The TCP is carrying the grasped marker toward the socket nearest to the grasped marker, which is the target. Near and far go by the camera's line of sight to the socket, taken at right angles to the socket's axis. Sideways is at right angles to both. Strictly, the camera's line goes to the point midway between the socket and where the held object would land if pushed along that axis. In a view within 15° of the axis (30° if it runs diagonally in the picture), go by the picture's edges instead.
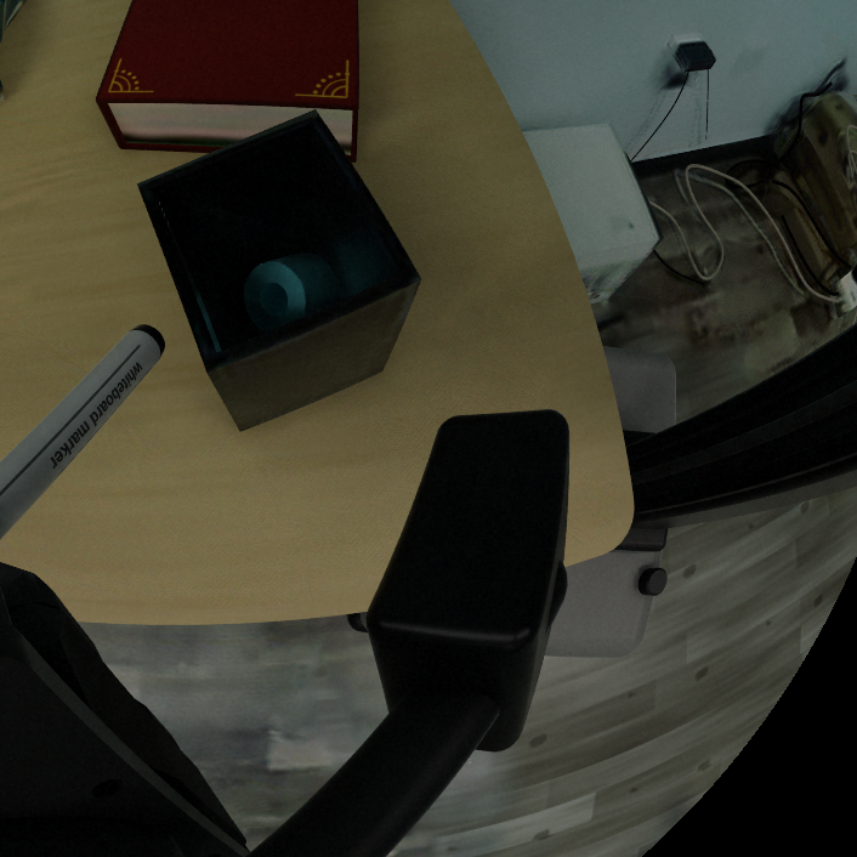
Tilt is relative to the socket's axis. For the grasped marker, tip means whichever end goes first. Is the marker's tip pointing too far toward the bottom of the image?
No

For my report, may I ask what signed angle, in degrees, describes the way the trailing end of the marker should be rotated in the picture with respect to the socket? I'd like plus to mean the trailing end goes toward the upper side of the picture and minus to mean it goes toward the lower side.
+22°

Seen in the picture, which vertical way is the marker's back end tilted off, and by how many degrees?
Down, 22°

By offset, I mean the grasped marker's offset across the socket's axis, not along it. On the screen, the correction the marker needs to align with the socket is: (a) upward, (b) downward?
(b) downward

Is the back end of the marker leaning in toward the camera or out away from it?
toward

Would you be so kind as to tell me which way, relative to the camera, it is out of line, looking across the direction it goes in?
Toward the camera

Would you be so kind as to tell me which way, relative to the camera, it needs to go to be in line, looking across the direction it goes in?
Away from the camera
